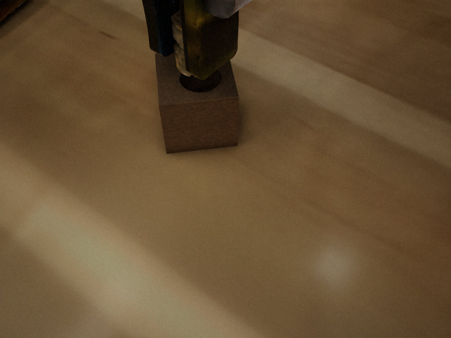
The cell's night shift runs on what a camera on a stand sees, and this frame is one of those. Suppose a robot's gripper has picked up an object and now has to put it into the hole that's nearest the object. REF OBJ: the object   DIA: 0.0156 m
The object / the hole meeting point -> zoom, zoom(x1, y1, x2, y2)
zoom(140, 30, 240, 130)
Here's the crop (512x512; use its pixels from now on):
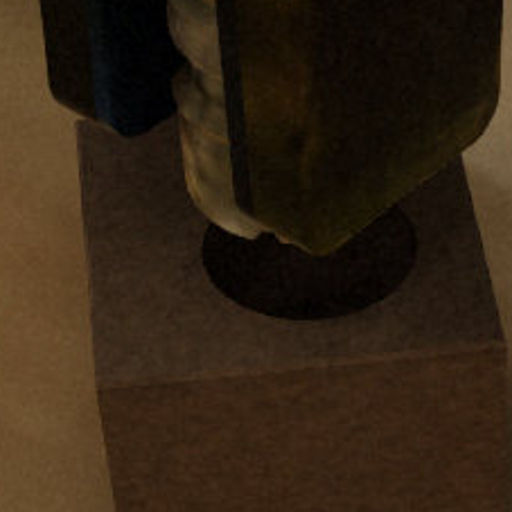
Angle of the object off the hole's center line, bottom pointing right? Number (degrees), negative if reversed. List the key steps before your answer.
Bottom at (291, 183)
10 mm back along its center line: (280, 74)
If it were straight, that would be at (283, 72)
The difference has a component of 3.3 px left
At about 14.02 px/mm, that's 3.3 / 14.02 = 0.2 mm
Its rear end leans asin(0.2 / 10) = 1° that way, so its bottom points right
Answer: 1
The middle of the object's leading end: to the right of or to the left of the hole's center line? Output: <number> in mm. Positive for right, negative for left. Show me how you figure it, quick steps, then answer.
Bottom at (291, 183), hole at (309, 246)
Gap along the axis ≈ 7.6 mm
Pushed straight in, it lands at (296, 262)
Its miss has a component of 14.3 px left
Scale that way ≈ 12.92 px/mm
Offset = 14.3 / 12.92 = 1.1 mm
Answer: -1.1
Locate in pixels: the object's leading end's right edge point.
(394, 176)
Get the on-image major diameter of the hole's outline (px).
216 px
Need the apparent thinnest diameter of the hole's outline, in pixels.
142 px
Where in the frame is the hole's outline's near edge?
(314, 320)
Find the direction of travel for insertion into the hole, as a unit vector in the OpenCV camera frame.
[0.00, 0.62, 0.78]
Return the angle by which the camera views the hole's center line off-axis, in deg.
50°
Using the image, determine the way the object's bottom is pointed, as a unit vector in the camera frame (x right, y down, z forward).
[0.03, 0.61, 0.80]
